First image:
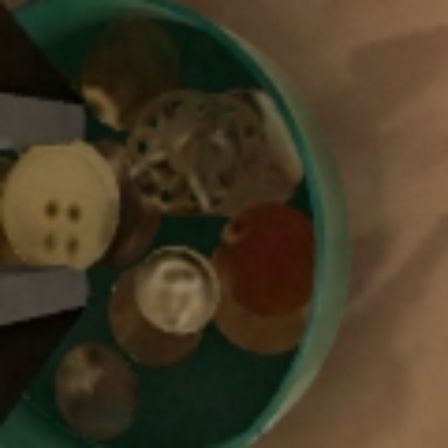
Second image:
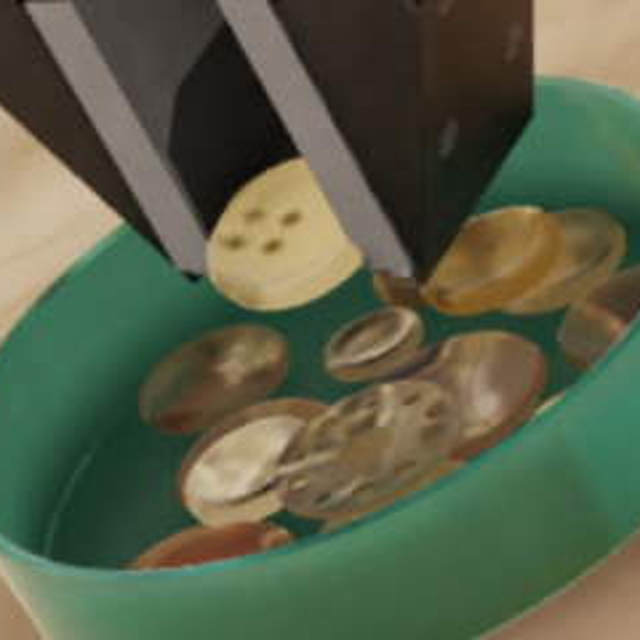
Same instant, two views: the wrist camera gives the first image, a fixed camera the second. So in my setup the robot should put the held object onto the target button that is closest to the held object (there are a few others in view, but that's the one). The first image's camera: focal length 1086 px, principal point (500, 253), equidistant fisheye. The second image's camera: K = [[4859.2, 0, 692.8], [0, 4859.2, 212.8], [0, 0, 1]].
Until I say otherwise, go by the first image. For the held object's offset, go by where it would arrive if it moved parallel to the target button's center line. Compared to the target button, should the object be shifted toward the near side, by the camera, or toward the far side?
Toward the far side, 9.1 mm.

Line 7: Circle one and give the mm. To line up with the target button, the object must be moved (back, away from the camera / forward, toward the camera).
Back, away from the camera, 9.1 mm

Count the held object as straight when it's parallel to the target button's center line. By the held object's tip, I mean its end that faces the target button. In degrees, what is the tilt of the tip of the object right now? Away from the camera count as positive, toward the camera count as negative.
+12°

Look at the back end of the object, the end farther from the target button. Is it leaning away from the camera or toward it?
Toward it

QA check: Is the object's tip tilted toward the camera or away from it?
The tip is tilted 12° away from the camera.
